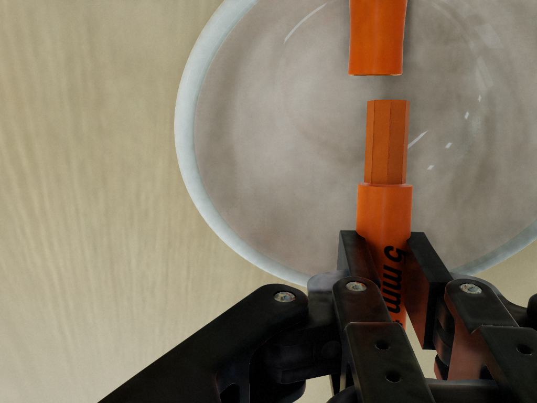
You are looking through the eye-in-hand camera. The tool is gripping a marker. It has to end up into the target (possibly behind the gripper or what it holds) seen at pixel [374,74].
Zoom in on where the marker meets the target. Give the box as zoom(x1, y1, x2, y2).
zoom(290, 20, 480, 210)
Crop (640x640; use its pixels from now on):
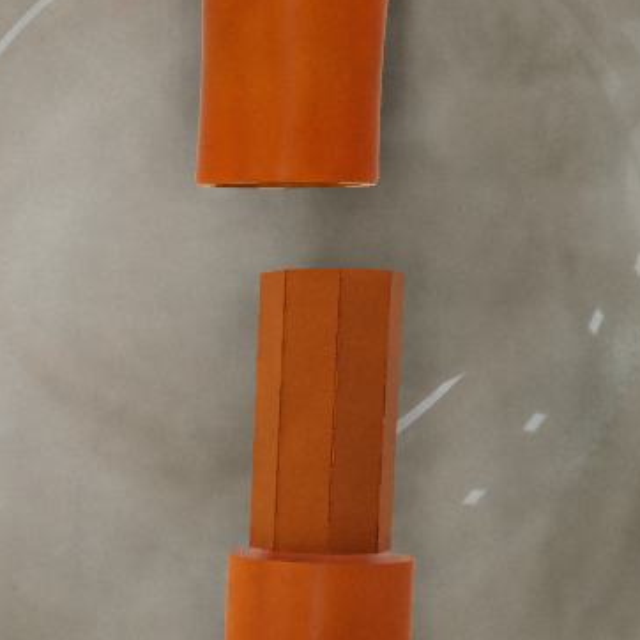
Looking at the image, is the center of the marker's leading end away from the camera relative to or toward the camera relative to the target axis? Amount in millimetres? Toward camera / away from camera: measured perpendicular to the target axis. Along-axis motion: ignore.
Can't tell exactly from this view: probably between 21.0 mm toward and 2.0 mm toward. I'd look again from closer, or from another side.
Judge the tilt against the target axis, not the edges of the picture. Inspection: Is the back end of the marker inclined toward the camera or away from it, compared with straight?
The back end is inclined 5° toward the camera.
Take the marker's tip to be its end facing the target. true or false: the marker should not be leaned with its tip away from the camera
true
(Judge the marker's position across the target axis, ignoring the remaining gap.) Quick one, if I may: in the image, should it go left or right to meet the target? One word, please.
left
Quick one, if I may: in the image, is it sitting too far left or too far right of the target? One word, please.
right
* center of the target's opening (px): [285, 185]
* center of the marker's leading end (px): [332, 273]
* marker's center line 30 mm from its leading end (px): [318, 585]
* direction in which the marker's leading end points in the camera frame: [0.02, -0.99, -0.13]
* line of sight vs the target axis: 88°
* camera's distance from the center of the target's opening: 17.2 cm
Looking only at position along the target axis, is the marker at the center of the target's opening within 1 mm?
no
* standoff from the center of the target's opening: 8.4 mm
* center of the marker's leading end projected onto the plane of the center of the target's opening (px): [337, 182]
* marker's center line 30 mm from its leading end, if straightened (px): [315, 581]
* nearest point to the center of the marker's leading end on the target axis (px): [281, 272]
